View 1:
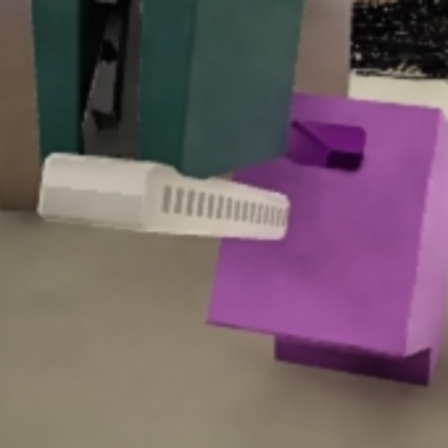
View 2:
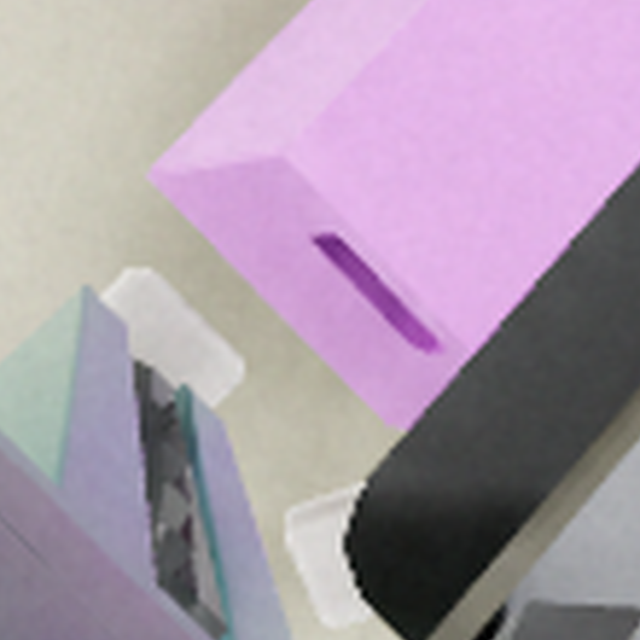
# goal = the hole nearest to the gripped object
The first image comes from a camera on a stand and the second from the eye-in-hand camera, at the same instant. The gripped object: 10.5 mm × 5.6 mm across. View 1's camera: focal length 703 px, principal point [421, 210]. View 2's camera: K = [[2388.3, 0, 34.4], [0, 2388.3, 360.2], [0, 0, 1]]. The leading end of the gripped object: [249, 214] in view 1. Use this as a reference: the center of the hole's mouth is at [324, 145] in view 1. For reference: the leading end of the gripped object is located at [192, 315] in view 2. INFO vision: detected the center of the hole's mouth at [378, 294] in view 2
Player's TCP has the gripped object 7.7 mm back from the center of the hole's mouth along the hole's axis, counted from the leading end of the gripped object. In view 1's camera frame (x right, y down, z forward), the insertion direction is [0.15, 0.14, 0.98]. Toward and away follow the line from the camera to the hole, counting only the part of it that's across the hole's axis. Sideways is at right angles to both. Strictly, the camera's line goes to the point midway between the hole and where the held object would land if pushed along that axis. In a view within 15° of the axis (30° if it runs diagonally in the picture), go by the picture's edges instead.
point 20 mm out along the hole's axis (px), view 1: [273, 103]
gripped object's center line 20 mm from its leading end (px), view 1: [170, 202]
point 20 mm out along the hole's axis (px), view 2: [172, 513]
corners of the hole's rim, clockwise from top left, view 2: [306, 235], [337, 233], [452, 354], [417, 351]
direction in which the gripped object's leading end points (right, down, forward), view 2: [0.69, -0.72, 0.05]
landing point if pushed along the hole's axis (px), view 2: [267, 236]
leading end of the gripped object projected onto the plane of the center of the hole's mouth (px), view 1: [271, 221]

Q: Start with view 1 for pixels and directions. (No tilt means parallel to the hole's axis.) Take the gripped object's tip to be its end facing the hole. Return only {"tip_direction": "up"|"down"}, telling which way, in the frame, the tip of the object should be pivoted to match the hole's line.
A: {"tip_direction": "down"}

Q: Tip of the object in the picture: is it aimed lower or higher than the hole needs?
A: higher

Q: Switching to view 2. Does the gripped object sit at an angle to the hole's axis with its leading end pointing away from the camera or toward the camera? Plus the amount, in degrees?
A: 4° toward

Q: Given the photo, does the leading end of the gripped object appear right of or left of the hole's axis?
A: left

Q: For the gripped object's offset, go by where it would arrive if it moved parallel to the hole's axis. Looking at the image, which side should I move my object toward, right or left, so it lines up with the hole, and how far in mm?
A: Right, 8 mm
